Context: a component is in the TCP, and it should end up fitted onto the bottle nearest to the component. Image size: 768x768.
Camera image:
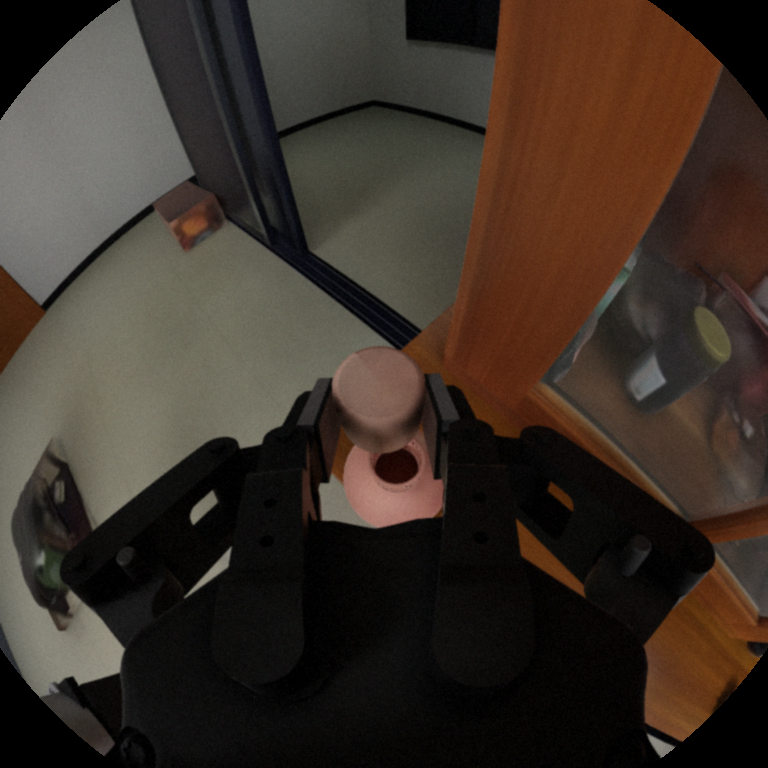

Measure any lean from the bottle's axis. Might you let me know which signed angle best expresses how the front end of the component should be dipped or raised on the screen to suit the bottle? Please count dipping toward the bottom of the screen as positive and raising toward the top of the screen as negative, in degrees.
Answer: -5°
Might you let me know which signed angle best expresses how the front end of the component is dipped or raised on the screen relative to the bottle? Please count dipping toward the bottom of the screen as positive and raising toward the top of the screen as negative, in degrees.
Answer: +5°
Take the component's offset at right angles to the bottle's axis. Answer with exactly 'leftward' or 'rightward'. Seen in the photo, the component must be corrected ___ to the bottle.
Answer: rightward
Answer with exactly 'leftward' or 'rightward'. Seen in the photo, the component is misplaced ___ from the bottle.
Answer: leftward
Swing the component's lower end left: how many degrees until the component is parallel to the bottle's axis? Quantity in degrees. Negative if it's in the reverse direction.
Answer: -1
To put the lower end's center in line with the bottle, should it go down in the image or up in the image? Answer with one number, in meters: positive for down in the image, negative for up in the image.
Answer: 0.0109
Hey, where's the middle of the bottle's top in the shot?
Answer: (396, 459)
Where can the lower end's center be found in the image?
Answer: (381, 415)
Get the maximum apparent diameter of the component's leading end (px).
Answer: 80 px
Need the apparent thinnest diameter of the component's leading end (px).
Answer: 72 px
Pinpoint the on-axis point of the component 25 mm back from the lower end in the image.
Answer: (378, 384)
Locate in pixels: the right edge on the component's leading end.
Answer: (421, 414)
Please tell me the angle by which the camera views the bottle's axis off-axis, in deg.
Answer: 12°
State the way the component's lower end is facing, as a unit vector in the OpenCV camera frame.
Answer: [0.03, 0.51, 0.86]
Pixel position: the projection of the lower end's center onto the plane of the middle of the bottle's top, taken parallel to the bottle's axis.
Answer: (384, 439)
